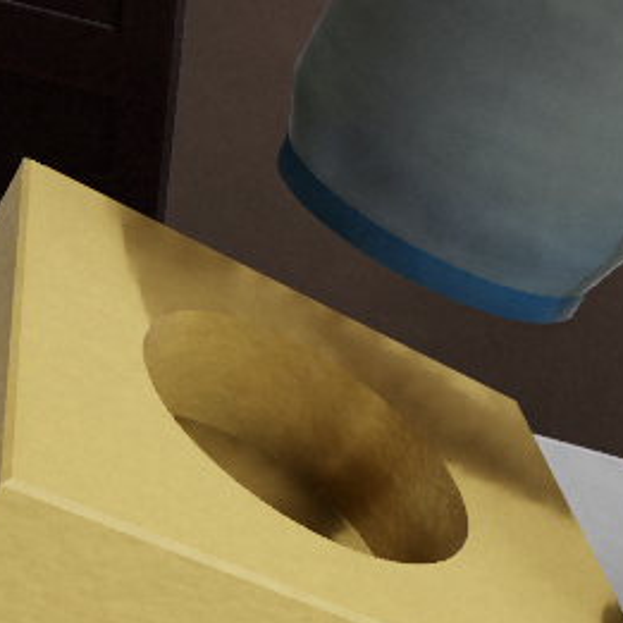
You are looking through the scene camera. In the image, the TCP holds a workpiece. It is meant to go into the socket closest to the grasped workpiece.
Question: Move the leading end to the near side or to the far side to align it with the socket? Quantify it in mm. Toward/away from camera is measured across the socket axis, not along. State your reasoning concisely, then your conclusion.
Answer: Leading end at [429, 227], socket at [311, 429]
Gap along the axis ≈ 24.8 mm
Pushed straight in, it lands at [303, 410]
Its miss has a component of 11.1 px to the far side
Scale that way ≈ 3.6 px/mm
Offset = 11.1 / 3.6 = 3.1 mm
Final answer: Near side, 3.1 mm

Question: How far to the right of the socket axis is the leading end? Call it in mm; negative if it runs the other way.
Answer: -2.0

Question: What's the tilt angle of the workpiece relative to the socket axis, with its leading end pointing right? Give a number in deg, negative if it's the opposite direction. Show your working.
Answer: Leading end at [429, 227]
20 mm back along its center line: [525, 47]
If it were straight, that would be at [546, 59]
The difference has a component of 23.3 px left
At about 10.41 px/mm, that's 23.3 / 10.41 = 2.2 mm
Its back end leans asin(2.2 / 20) = 6° that way, so its leading end points right
Final answer: 6

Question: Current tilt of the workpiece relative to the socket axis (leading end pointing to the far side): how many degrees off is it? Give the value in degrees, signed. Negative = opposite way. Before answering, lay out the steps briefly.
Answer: Leading end at [429, 227]
20 mm back along its center line: [525, 47]
If it were straight, that would be at [546, 59]
The difference has a component of 1.2 px to the near side
At about 1.09 px/mm, that's 1.2 / 1.09 = 1.1 mm
Its back end leans asin(1.1 / 20) = 3° that way, so its leading end points to the far side
Final answer: 3
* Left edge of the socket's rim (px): [155, 320]
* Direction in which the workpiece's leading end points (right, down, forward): [-0.42, 0.77, 0.47]
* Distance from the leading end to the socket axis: 3.7 mm
